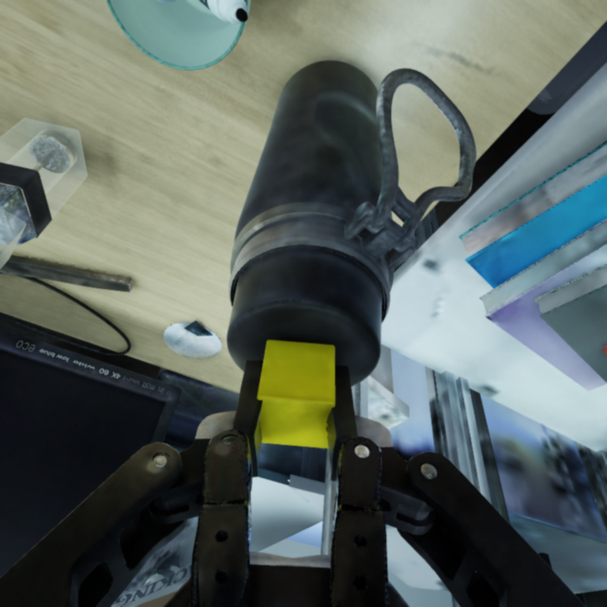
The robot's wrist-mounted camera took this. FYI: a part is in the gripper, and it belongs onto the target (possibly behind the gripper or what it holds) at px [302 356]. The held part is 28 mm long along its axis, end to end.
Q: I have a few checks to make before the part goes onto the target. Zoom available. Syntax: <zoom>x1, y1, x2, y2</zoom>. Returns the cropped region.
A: <zoom>160, 240, 450, 530</zoom>
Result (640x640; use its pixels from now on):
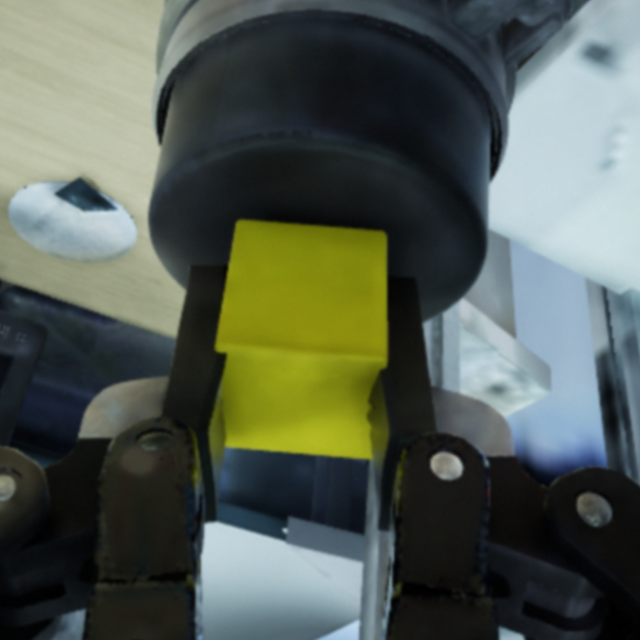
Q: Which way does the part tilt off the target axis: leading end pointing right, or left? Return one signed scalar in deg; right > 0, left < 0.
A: 0
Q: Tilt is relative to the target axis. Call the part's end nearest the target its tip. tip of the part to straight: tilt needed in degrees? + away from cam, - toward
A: -8°
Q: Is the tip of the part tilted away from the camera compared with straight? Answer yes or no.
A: yes
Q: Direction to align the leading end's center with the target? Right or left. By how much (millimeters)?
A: right, 0.5 mm
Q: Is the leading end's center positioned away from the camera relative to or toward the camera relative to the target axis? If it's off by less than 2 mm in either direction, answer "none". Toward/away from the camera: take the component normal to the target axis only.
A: none
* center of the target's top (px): (315, 255)
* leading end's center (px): (310, 275)
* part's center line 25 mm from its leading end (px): (299, 388)
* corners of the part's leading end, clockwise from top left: (236, 217), (387, 226), (378, 329), (241, 320)
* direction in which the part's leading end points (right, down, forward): [0.07, -0.62, 0.78]
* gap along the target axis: 4.9 mm
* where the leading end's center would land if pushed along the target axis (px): (312, 254)
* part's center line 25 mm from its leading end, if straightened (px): (296, 400)
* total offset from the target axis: 0.7 mm
